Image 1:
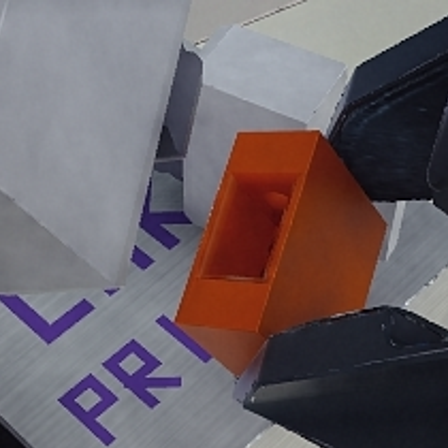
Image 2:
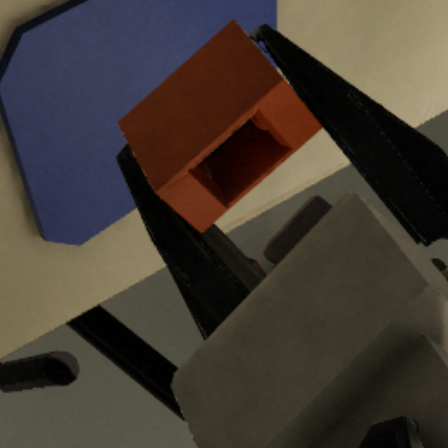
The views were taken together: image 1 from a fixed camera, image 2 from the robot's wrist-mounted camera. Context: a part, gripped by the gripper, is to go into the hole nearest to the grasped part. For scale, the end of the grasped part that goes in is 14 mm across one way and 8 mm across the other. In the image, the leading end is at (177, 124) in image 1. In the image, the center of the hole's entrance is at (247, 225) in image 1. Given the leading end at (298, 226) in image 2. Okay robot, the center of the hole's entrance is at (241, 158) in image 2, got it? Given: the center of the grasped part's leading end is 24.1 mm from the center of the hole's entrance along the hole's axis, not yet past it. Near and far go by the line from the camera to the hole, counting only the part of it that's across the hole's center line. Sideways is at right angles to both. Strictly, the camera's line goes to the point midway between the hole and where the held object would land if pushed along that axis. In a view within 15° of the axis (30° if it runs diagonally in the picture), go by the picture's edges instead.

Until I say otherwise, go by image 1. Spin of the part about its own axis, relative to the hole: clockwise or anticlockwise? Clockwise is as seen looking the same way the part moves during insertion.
anticlockwise
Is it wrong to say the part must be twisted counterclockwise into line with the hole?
Yes
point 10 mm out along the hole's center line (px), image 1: (214, 191)
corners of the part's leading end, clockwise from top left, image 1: (165, 86), (208, 79), (189, 163), (145, 169)
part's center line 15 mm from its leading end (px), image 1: (113, 54)
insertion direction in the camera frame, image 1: [0.52, 0.42, 0.74]
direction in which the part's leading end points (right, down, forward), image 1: [0.52, 0.43, 0.74]
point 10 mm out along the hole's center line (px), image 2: (258, 185)
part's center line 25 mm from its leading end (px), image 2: (356, 309)
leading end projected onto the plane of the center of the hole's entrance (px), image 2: (253, 159)
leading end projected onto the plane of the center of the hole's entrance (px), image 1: (262, 215)
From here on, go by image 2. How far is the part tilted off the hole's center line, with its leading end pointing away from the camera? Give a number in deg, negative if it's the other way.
-0.2
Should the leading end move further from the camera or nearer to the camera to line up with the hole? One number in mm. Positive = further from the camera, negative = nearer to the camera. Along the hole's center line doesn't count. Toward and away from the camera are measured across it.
-1.6
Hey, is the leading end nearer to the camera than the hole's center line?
no
